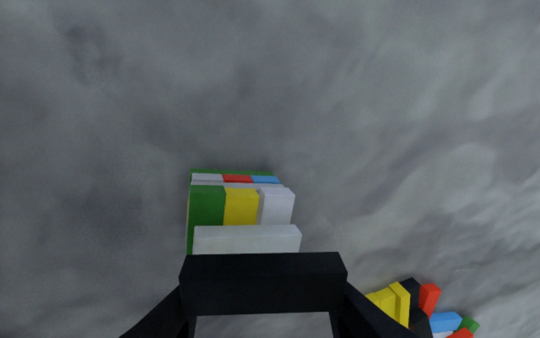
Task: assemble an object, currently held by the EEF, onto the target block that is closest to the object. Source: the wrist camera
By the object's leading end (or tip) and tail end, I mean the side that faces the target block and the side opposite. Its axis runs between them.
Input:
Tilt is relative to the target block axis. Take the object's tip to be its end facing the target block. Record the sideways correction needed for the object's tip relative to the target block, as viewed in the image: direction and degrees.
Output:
Left, 14°
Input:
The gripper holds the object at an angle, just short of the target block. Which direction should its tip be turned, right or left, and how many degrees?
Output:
Left, 14 degrees
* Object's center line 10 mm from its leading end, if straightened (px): (272, 293)
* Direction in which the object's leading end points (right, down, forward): [-0.05, -0.36, 0.93]
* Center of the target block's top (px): (241, 210)
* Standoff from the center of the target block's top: 40.1 mm
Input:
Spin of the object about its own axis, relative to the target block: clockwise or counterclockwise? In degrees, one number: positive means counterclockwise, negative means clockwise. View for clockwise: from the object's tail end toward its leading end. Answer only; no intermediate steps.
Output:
+8
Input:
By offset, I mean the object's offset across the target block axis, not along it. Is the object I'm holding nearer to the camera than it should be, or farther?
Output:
It's farther than it should be.
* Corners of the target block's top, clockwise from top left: (225, 195), (260, 195), (256, 225), (222, 225)
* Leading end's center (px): (263, 271)
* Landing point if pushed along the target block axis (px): (240, 215)
